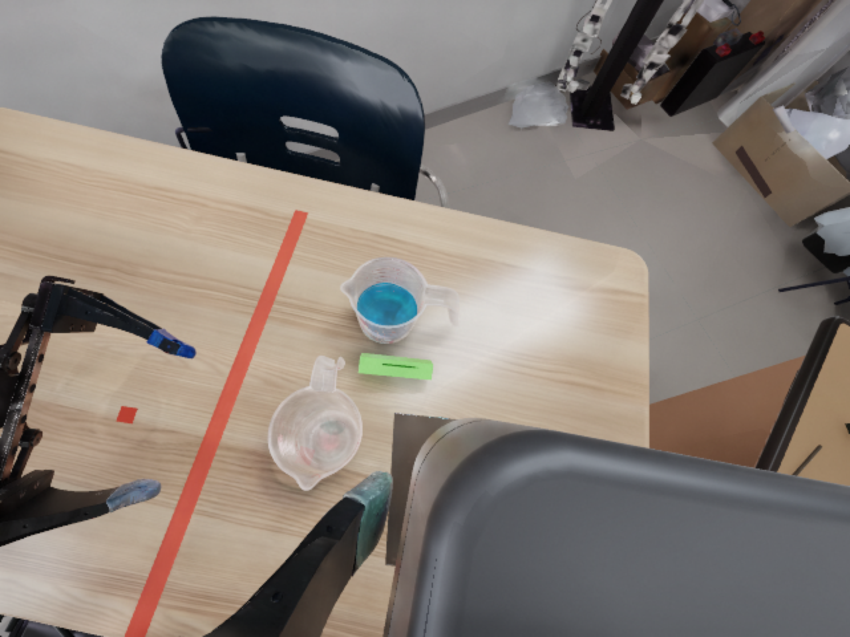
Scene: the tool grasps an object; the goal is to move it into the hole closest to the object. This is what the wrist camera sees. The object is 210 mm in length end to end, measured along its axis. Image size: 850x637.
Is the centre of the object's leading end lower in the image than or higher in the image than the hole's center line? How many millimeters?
Higher, 4.0 mm

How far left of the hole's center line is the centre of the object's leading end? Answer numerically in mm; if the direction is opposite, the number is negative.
-8.2

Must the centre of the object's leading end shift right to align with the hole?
No

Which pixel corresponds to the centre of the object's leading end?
[426, 416]

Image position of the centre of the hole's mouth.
[400, 366]

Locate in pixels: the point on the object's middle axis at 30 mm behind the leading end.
[430, 431]

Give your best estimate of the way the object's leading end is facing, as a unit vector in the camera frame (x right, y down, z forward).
[-0.09, -0.05, 0.99]

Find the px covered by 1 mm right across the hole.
0.8

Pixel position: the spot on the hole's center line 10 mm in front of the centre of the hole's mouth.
[400, 367]

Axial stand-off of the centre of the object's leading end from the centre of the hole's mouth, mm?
Can't tell exactly when looking along the axis: about 190 to 239 mm. A look from the side would settle it.

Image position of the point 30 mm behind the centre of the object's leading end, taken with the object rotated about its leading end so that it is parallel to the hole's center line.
[431, 431]

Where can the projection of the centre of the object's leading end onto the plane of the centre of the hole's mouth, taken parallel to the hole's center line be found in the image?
[407, 362]
